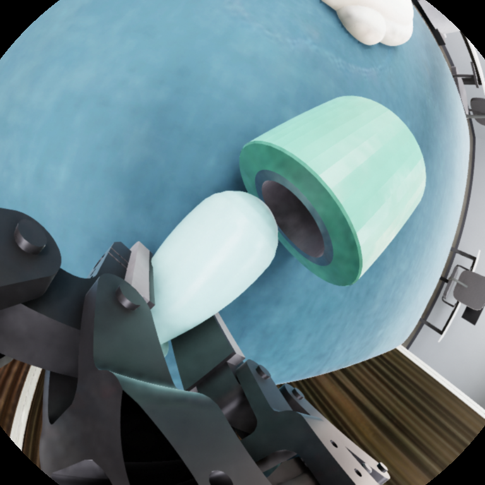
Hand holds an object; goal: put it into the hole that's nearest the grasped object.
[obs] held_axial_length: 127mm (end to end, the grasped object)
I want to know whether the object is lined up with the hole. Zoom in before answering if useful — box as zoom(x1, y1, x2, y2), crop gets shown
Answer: zoom(40, 70, 340, 370)
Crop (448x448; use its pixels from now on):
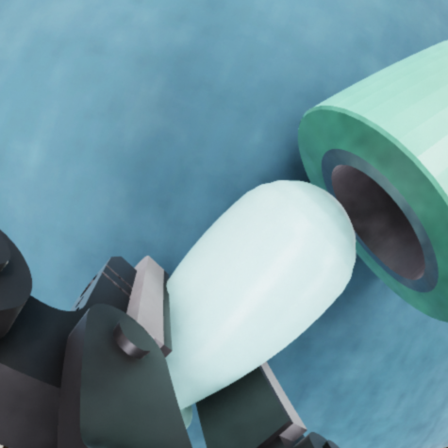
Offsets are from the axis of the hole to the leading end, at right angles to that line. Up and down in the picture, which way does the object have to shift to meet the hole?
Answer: Down
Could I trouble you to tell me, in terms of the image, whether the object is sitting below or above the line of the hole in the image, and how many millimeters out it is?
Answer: Above, 10 mm
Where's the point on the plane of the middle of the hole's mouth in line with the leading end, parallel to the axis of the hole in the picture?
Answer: (350, 191)
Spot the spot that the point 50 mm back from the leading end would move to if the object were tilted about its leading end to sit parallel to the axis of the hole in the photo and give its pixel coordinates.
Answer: (167, 331)
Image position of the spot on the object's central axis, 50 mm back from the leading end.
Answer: (186, 350)
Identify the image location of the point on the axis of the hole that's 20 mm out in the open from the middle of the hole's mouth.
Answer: (310, 276)
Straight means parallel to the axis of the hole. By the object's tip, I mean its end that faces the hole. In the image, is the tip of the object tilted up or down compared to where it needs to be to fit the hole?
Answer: up
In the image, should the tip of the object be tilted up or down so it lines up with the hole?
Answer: down
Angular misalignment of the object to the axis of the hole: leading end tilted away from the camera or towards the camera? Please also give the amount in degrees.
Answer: Towards, 1°
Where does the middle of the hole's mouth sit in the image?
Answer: (375, 225)
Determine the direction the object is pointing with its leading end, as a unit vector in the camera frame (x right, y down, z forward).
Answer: [0.71, -0.70, 0.09]
